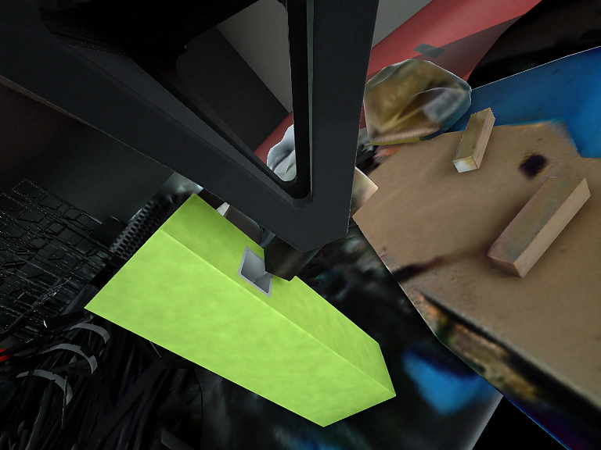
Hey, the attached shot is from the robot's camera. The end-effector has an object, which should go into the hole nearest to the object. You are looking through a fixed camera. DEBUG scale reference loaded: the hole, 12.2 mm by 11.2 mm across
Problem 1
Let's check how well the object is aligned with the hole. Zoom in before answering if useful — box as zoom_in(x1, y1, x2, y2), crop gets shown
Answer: zoom_in(220, 220, 320, 320)
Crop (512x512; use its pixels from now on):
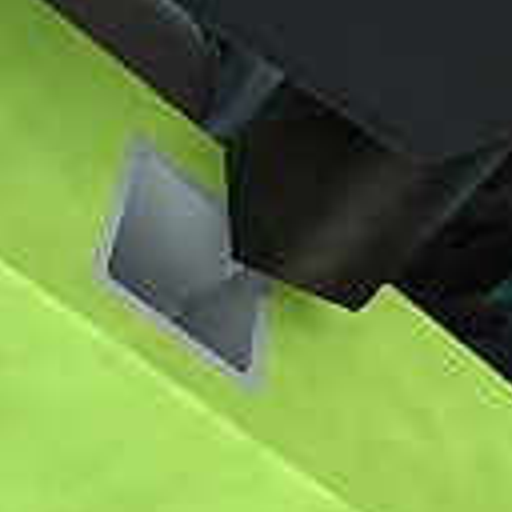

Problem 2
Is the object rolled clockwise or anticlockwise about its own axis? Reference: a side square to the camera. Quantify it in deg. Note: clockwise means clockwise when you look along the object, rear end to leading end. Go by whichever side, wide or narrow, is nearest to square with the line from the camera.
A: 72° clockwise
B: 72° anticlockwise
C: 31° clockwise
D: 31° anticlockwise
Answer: D

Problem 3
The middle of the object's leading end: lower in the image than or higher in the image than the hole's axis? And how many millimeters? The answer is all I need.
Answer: Lower, 2.3 mm

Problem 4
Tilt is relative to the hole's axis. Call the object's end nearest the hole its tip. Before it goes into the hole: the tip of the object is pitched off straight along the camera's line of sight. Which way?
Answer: Away from the lens

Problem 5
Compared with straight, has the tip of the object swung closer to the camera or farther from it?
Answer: farther

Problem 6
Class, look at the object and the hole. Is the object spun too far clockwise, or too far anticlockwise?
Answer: anticlockwise

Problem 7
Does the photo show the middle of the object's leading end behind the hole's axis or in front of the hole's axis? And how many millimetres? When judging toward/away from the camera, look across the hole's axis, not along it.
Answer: Behind, 5.4 mm

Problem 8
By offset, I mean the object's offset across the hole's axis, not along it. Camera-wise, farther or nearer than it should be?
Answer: Farther

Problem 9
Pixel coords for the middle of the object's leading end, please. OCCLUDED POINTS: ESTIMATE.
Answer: x=287, y=231

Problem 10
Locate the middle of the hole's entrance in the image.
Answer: x=192, y=258

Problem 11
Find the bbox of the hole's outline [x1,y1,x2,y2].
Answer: [104, 148, 264, 378]

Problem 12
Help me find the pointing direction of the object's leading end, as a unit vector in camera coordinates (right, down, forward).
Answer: [-0.61, 0.71, 0.35]

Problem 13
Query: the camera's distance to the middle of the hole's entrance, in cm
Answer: 7.9 cm

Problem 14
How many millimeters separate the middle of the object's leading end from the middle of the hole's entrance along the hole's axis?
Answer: 3.5 mm

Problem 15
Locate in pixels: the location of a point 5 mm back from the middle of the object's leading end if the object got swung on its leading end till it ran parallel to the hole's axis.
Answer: x=342, y=189

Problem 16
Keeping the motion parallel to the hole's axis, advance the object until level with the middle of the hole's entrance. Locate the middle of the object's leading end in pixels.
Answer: x=249, y=260
